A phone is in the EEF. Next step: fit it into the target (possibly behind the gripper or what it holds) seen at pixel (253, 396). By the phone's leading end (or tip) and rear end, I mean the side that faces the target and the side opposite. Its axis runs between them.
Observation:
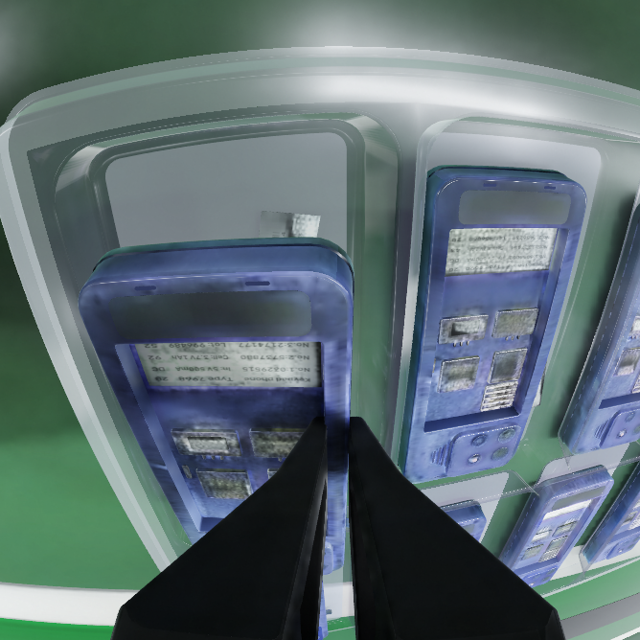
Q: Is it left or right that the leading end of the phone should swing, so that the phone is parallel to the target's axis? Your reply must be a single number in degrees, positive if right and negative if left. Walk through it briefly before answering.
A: Leading end at [257, 441]
10 mm back along its center line: [253, 470]
If it were straight, that would be at [260, 467]
The difference has a component of 7.9 px left
At about 3.65 px/mm, that's 7.9 / 3.65 = 2.2 mm
Its rear end leans asin(2.2 / 10) = 13° that way, so its leading end points right
Answer: -13
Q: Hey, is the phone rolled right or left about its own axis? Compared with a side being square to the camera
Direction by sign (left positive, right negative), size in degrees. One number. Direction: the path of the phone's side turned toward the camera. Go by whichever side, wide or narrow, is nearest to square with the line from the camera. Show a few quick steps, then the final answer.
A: Across its leading end, its midline runs from [164, 439] to [357, 442]
Square to the camera, that would run from [160, 426] to [354, 455]
So it's rolled about 12° left
Answer: 12
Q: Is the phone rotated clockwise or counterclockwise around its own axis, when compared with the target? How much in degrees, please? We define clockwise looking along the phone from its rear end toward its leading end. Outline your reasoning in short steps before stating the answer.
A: Across its leading end, its midline runs from [164, 439] to [357, 442]
Matched to the target, that would run from [163, 438] to [357, 442]
So it's rolled about 0°
Answer: 0°
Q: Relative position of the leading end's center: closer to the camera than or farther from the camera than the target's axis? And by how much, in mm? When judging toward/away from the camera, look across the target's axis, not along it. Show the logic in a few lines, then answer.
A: Leading end at [257, 441], target at [253, 396]
Gap along the axis ≈ 13.8 mm
Pushed straight in, it lands at [253, 409]
Its miss has a component of 13.5 px farther from the camera
Scale that way ≈ 2.49 px/mm
Offset = 13.5 / 2.49 = 5.4 mm
Answer: farther, 5.4 mm
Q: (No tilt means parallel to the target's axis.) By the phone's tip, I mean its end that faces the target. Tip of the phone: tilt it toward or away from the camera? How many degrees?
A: Away, 6°
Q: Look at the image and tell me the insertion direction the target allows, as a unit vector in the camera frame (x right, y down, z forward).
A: [-0.20, -0.65, 0.73]
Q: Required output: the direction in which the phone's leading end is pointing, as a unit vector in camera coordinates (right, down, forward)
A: [0.02, -0.74, 0.68]
